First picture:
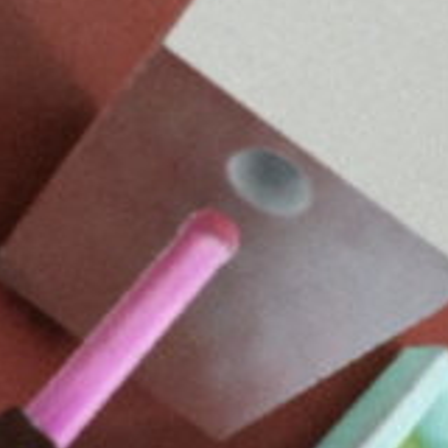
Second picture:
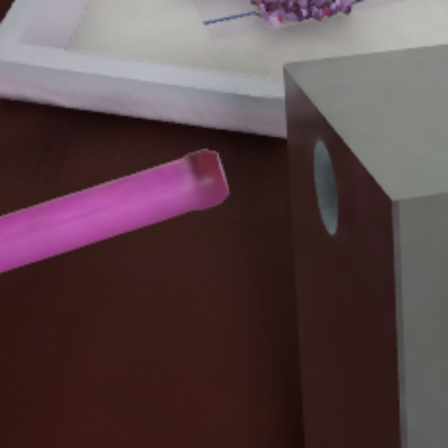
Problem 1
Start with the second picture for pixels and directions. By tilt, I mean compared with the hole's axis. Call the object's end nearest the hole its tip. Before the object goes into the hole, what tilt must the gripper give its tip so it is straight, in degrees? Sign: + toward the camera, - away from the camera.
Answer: -11°
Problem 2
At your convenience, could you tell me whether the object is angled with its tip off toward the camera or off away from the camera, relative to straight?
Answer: Toward
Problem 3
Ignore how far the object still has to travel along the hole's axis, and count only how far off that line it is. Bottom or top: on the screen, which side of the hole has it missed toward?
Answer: top
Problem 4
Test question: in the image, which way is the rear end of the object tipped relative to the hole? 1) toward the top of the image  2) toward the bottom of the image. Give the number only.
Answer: 2
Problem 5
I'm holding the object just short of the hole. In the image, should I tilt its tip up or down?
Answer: Down
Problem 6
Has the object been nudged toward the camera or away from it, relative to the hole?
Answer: Away from it
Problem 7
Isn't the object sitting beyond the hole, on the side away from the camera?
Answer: Yes
